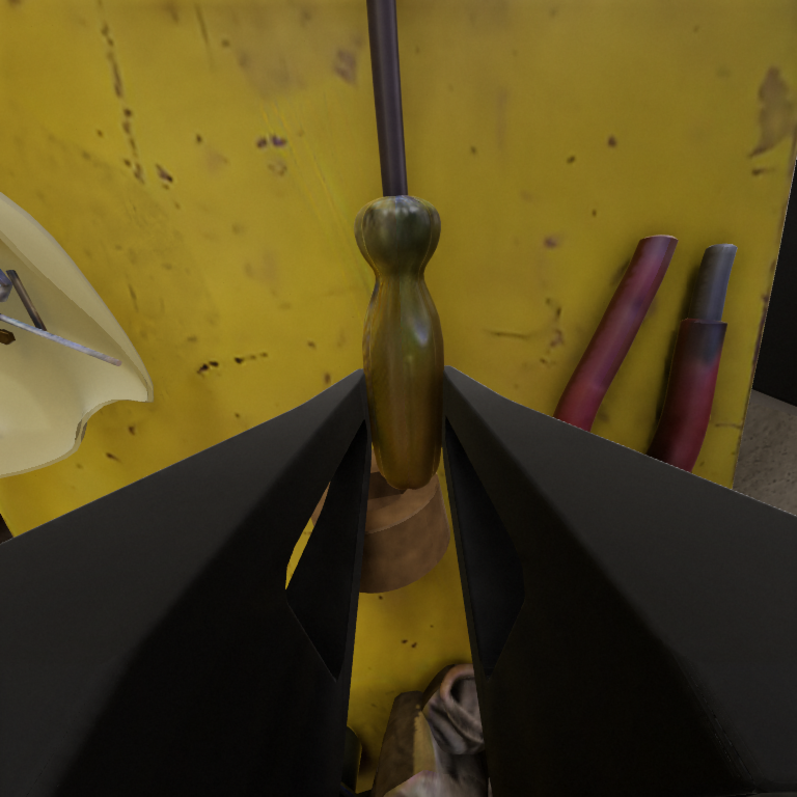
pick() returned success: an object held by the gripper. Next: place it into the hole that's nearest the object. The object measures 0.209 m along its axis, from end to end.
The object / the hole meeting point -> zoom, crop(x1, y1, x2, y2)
crop(290, 250, 610, 570)
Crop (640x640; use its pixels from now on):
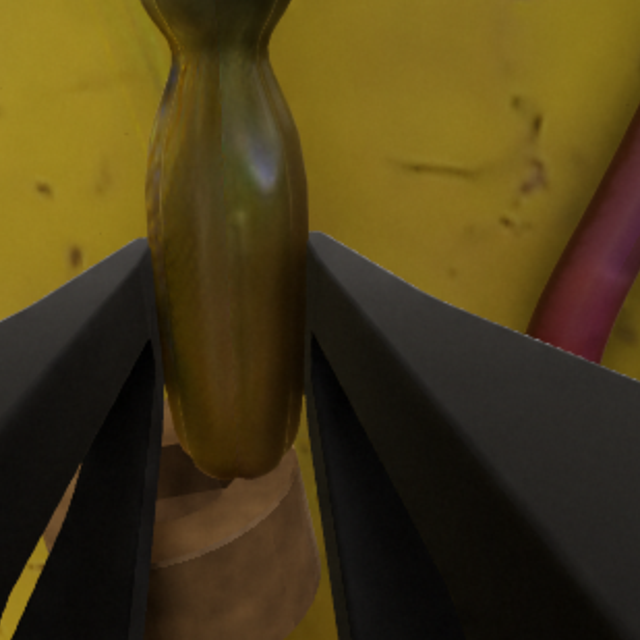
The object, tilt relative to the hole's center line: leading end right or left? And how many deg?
left, 7°
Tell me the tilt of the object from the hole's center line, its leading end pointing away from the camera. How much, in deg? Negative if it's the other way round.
11
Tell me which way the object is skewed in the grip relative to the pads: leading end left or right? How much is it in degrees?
right, 1°
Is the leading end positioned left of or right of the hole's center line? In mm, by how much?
right, 11.3 mm
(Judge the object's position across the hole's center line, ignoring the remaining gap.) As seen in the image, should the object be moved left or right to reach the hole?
Left
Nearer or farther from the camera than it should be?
nearer
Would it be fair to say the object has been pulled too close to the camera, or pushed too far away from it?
pulled
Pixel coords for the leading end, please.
(239, 456)
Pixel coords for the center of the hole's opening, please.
(168, 476)
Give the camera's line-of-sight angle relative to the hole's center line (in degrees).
61°
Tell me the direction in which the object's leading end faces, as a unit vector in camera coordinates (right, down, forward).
[0.07, 0.90, 0.44]
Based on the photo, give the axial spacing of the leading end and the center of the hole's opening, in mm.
2.3 mm
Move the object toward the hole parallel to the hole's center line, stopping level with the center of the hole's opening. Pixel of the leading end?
(242, 469)
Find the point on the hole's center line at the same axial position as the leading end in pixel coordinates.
(164, 463)
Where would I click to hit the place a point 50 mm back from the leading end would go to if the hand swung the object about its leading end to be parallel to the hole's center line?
(154, 119)
